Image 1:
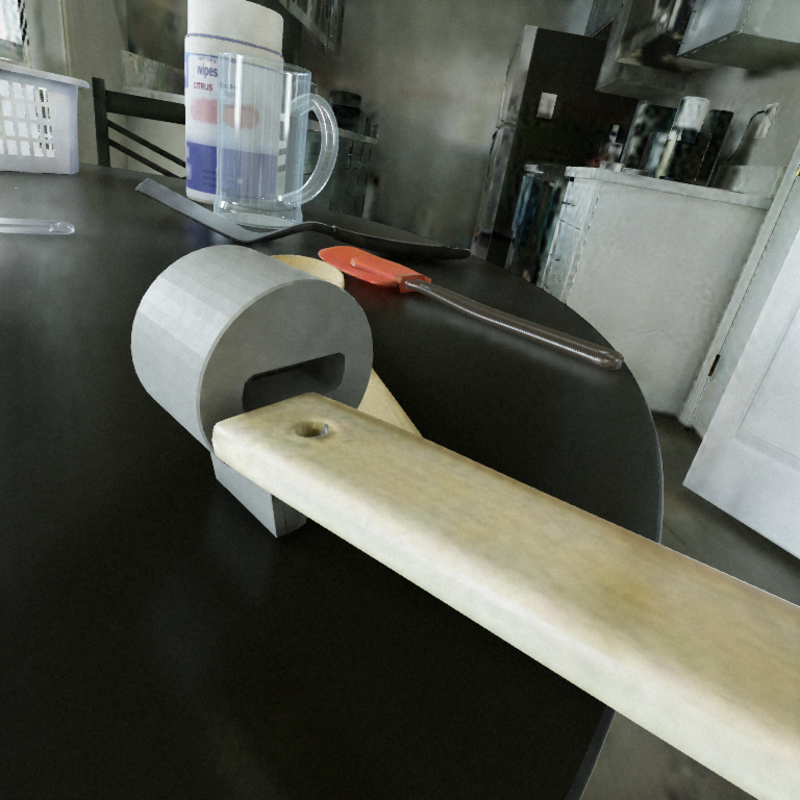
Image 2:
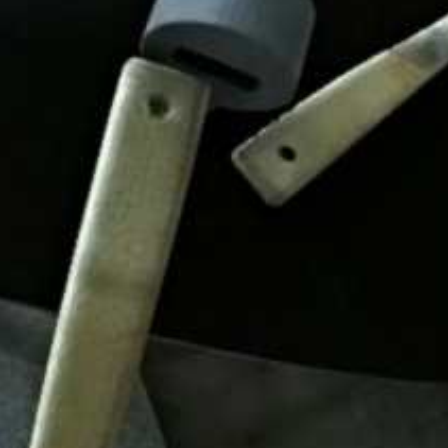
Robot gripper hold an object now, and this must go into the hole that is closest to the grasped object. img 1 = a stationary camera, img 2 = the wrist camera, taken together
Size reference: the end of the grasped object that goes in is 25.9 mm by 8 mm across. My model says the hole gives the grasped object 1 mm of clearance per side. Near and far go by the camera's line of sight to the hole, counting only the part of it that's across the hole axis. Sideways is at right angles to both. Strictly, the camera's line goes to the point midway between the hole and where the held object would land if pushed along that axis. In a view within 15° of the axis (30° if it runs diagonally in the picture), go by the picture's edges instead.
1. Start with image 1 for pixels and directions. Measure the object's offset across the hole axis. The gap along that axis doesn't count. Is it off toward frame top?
No

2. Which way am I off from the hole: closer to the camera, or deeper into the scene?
Closer to the camera.
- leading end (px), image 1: [263, 419]
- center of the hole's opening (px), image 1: [297, 383]
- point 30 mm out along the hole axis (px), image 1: [387, 442]
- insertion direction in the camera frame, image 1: [-0.70, -0.40, 0.59]
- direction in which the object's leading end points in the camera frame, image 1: [-0.74, -0.31, 0.59]
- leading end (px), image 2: [168, 71]
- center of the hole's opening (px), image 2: [217, 69]
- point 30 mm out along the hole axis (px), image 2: [191, 147]
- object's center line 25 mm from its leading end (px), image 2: [151, 136]
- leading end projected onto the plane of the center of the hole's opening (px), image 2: [174, 55]
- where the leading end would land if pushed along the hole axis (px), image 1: [245, 405]
